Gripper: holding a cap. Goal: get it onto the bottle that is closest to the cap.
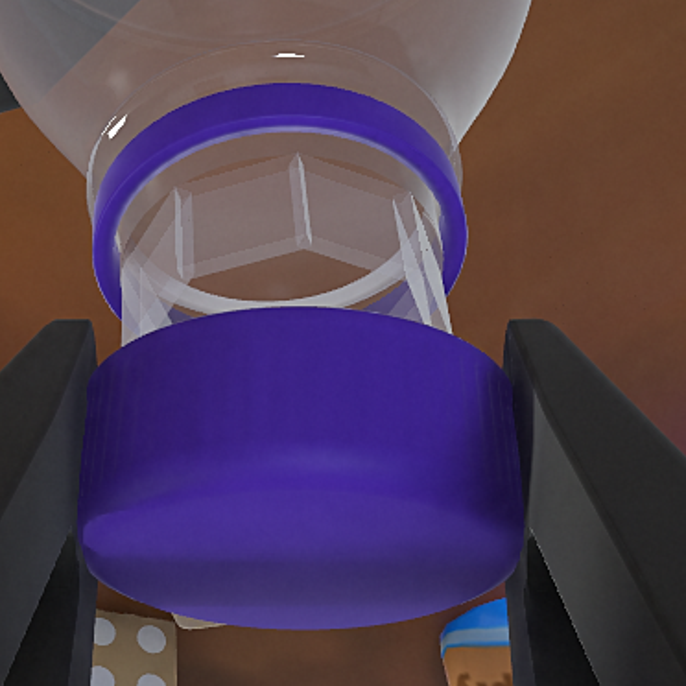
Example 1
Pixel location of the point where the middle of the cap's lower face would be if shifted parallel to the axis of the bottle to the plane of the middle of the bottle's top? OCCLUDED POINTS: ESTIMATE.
(291, 335)
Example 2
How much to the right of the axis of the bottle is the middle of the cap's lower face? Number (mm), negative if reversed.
0.2
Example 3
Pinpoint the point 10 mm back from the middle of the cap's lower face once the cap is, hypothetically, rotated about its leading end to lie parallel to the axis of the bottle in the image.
(309, 527)
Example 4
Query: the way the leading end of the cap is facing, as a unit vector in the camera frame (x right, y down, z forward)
[0.02, -0.82, 0.57]
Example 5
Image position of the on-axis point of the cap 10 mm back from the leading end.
(299, 545)
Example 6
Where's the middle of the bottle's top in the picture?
(290, 353)
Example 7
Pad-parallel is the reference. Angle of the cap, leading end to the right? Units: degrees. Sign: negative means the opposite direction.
0
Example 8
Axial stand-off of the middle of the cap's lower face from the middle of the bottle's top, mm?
6.3 mm
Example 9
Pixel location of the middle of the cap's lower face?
(297, 404)
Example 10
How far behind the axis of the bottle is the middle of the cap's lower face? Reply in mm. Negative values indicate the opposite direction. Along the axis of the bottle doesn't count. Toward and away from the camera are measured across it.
-2.0
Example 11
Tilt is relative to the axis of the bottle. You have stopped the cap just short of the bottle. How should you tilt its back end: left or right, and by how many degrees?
Right, 4°
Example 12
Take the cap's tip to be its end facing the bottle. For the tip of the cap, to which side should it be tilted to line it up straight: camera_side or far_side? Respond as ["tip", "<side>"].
["tip", "far_side"]
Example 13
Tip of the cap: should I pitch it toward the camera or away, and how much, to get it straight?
Away, 13°
